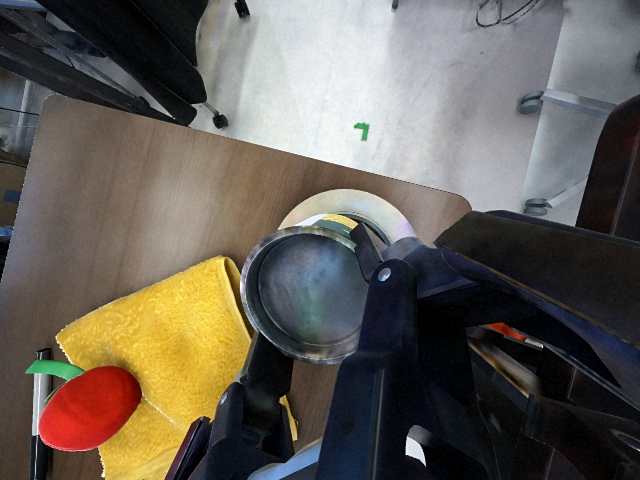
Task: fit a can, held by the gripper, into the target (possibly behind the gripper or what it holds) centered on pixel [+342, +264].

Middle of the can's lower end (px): (329, 259)
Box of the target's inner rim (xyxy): [292, 213, 395, 316]
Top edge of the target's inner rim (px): (342, 213)
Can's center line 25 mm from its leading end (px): (322, 273)
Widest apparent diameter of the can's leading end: 92 px
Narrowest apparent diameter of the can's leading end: 85 px
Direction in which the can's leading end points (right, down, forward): [0.20, -0.24, 0.95]
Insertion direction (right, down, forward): [0.14, 0.00, 0.99]
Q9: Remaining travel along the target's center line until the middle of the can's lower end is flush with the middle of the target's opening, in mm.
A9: Unclear when looking along the axis: roughly 4 to 20 mm. A look from the side would settle it.
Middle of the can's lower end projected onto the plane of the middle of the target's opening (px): (330, 257)
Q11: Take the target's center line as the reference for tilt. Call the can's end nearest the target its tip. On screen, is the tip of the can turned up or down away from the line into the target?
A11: up
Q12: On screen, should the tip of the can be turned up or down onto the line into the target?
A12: down
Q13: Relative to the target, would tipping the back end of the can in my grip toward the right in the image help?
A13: Yes
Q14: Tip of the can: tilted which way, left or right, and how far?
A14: 3.8° to the right
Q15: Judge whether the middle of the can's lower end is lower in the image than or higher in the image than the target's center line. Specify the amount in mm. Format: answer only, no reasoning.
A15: 5.1 mm higher
